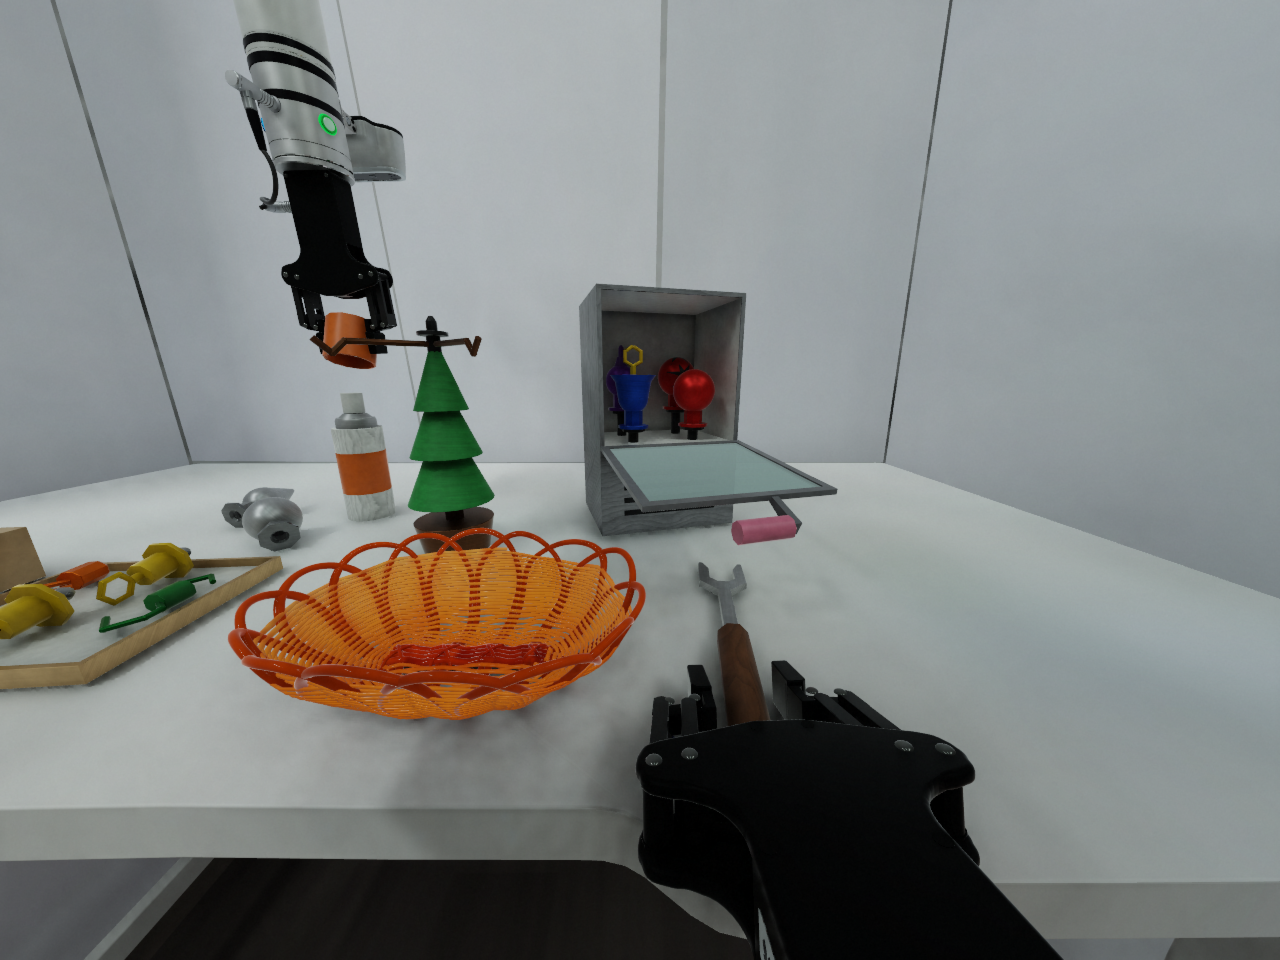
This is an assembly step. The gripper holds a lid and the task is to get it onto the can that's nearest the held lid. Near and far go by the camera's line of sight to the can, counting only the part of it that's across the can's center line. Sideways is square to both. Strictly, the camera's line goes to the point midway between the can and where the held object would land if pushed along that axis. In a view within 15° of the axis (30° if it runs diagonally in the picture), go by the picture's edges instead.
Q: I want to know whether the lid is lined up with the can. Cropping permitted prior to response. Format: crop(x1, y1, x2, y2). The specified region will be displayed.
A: crop(300, 270, 430, 400)
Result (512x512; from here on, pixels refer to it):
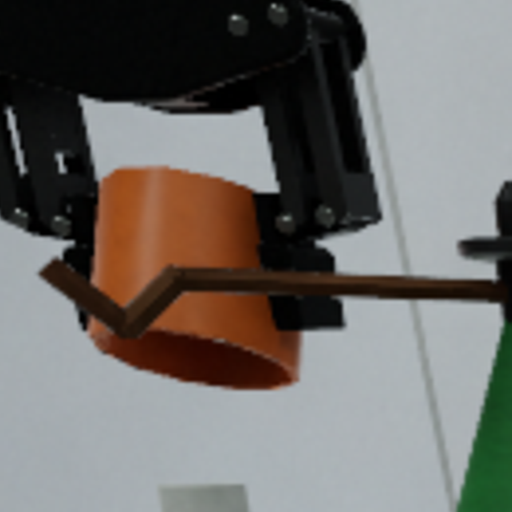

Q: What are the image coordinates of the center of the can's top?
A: (201, 483)

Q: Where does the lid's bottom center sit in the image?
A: (197, 360)

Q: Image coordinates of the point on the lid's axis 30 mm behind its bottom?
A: (206, 245)

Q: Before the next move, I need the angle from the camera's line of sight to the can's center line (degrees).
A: 88°

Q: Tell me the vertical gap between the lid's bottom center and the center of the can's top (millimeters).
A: 30.2 mm

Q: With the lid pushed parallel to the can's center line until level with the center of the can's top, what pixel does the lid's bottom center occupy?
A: (219, 483)

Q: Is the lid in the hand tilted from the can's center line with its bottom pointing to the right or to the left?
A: left

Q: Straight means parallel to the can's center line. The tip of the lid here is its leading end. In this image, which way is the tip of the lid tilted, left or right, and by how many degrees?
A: Left, 11 degrees

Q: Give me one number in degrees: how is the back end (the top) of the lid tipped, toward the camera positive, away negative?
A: -15°

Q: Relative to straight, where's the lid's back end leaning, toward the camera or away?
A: It's leaning away from the camera.
